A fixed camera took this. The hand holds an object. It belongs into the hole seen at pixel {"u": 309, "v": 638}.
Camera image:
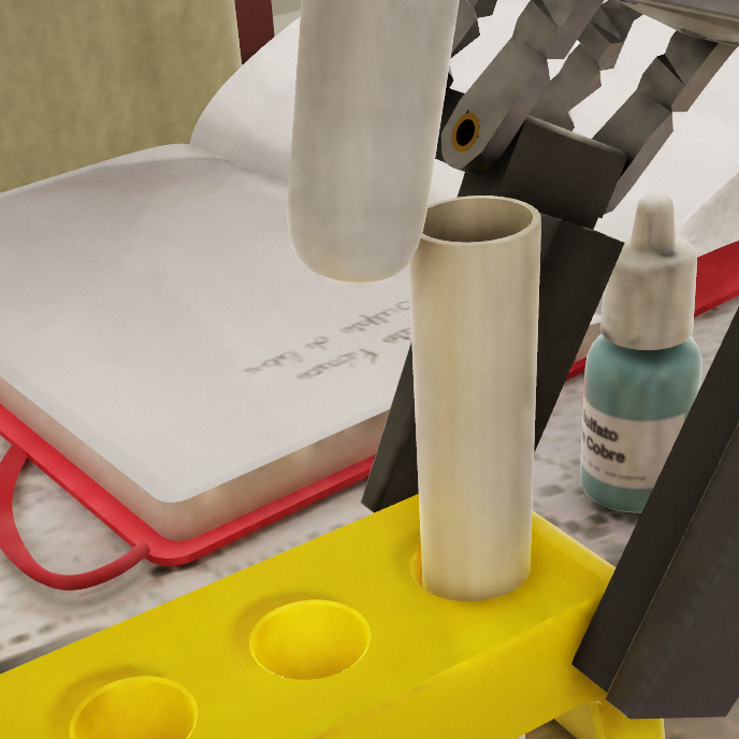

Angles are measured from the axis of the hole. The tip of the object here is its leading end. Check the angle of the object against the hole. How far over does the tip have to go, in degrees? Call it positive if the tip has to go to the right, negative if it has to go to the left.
+10°
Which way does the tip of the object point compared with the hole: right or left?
Left
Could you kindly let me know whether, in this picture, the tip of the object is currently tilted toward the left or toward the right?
The tip is tilted toward the left.
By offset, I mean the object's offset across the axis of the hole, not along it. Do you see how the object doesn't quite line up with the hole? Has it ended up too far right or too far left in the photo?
It's ended up too far right.
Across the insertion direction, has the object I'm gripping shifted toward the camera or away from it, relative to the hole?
It has shifted away from the camera.
